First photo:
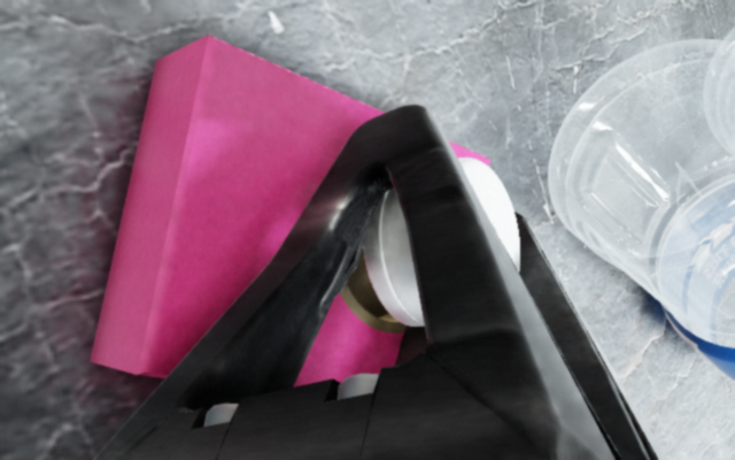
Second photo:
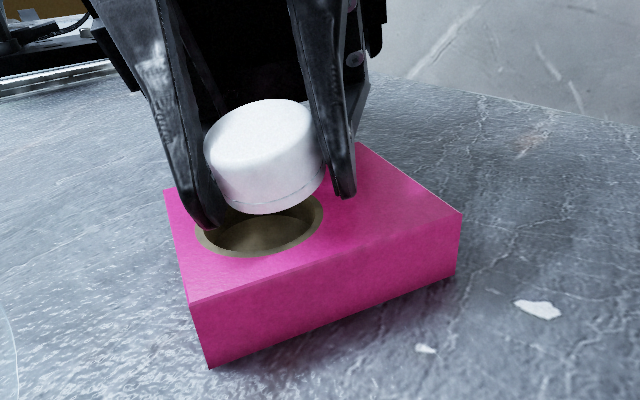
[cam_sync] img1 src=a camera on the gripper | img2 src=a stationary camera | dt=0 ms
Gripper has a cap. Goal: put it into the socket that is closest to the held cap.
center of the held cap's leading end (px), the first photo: (409, 247)
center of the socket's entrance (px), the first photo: (399, 244)
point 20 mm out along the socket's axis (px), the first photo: (471, 242)
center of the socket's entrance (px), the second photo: (259, 216)
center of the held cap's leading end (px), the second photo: (273, 175)
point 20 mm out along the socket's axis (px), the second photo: (248, 152)
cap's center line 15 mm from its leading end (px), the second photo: (257, 132)
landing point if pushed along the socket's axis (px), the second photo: (278, 207)
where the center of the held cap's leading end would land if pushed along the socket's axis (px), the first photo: (374, 248)

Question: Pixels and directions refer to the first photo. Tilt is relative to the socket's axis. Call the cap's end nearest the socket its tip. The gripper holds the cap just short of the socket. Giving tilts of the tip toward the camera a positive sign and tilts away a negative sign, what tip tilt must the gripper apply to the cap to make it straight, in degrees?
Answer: -14°

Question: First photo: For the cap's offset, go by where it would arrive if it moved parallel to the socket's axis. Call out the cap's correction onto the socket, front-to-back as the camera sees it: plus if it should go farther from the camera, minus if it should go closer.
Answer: +6.7 mm

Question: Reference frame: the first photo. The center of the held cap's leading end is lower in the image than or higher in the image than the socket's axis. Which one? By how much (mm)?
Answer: lower, 0.6 mm

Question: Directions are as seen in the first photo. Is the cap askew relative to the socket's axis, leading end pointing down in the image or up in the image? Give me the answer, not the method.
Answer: down

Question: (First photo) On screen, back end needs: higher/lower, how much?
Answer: Lower, 5°

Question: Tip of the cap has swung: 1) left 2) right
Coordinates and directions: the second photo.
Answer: 2

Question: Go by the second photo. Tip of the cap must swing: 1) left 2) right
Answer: 1
